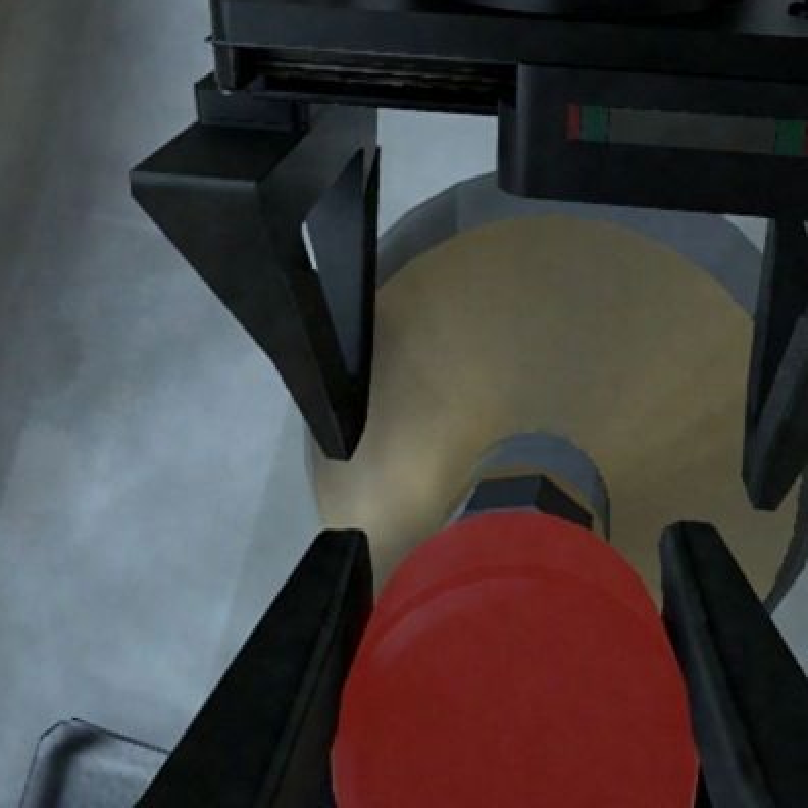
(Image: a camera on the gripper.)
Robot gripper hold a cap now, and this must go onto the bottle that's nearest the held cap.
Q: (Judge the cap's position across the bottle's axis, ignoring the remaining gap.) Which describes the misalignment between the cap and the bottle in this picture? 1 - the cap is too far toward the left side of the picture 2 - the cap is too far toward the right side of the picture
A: 2
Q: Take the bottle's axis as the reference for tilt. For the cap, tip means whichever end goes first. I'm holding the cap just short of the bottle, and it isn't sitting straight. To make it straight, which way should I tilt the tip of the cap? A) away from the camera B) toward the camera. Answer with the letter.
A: B
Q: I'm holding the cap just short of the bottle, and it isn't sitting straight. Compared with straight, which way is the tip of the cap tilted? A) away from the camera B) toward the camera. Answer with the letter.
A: A
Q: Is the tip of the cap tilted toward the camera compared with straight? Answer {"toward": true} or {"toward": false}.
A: {"toward": false}
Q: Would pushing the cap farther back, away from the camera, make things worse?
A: No
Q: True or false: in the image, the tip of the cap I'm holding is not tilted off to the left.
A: False
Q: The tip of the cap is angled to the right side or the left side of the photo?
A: It is angled to the left side.
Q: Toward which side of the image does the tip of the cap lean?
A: Left
